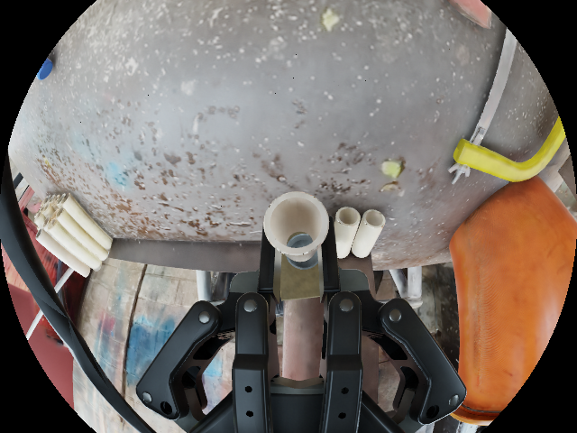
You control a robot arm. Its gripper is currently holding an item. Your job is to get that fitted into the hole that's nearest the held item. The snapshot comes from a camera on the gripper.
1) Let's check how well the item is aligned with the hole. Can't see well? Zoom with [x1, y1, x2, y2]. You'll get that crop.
[240, 170, 370, 300]
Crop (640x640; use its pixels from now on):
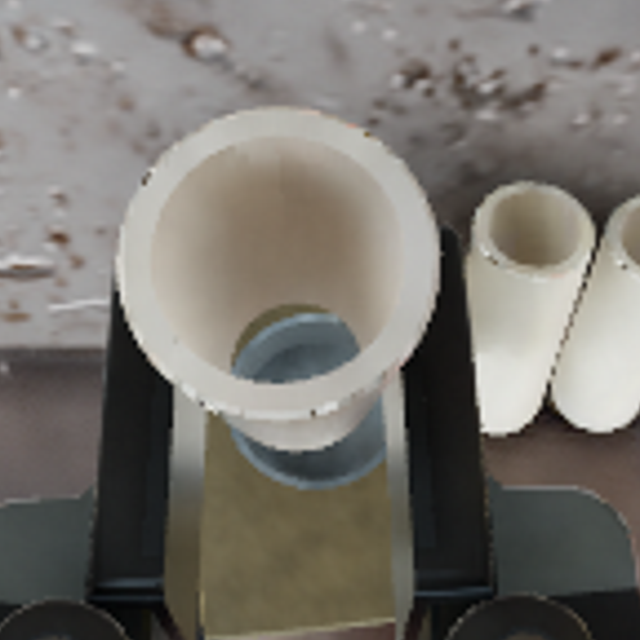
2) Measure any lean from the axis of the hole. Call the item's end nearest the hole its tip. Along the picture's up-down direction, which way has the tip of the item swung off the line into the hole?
Upward
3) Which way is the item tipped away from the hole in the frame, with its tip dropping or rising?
rising
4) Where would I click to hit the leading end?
(297, 367)
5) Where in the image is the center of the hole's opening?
(316, 399)
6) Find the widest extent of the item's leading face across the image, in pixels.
169
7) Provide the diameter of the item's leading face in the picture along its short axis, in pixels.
164
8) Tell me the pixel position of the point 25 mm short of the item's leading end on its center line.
(292, 340)
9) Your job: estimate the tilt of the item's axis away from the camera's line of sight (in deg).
7
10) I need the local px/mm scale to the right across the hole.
6.5
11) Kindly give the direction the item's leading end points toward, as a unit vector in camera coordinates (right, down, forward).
[0.08, 0.26, 0.96]
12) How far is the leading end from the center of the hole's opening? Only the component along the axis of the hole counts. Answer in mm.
Hard to tell from nearly end-on: roughly 18 to 34 mm. A look from the side would help.
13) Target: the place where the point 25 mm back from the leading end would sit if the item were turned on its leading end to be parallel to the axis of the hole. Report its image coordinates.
(290, 312)
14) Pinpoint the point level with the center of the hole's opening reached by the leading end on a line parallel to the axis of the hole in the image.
(301, 403)
